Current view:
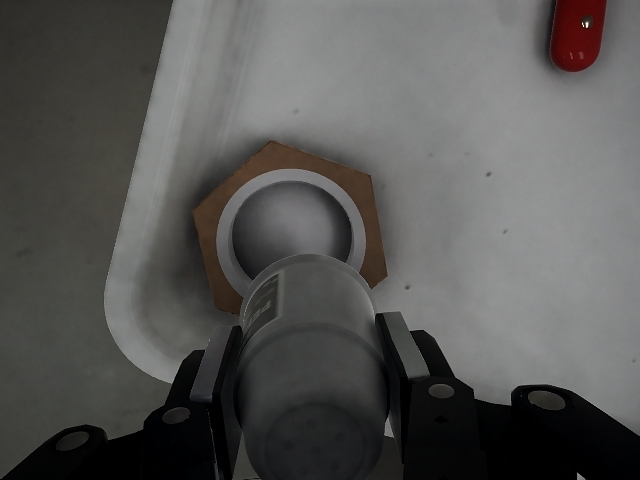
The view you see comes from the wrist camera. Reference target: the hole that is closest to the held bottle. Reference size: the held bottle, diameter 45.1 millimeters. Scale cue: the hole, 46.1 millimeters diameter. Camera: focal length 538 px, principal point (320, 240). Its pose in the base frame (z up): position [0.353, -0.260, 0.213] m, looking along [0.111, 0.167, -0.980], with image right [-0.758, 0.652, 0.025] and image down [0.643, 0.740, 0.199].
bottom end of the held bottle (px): (309, 319)
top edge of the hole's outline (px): (290, 180)
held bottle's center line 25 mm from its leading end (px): (310, 350)
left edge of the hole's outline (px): (227, 244)
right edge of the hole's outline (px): (354, 243)
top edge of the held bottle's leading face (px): (308, 252)
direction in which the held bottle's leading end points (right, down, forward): [-0.03, -0.21, 0.98]
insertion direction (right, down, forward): [-0.02, -0.20, 0.98]

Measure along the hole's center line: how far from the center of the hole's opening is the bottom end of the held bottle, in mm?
Unclear when looking along the axis: about 17 to 38 mm. A look from the side would settle it.
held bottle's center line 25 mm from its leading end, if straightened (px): (309, 349)
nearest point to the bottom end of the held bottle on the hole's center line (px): (289, 259)
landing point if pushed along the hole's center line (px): (308, 297)

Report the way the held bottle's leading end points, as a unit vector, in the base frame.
[0.00, -0.01, -1.00]

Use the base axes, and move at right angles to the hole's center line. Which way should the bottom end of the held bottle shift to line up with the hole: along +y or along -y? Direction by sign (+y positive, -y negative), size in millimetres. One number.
-19.6

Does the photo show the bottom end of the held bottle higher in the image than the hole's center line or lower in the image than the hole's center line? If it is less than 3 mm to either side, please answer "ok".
lower

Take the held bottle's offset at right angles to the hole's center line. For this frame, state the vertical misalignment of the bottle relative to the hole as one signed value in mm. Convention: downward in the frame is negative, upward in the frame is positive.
-20.4 mm

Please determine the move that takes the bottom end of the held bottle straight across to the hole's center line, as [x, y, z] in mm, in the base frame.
[-8.6, -19.6, 0.0]

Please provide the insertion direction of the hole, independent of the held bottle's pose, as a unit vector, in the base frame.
[0.00, 0.00, -1.00]

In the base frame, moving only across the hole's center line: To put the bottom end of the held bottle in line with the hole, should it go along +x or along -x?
-x

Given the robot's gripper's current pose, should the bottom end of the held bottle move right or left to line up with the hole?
left

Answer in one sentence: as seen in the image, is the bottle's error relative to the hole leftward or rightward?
Its error is rightward.
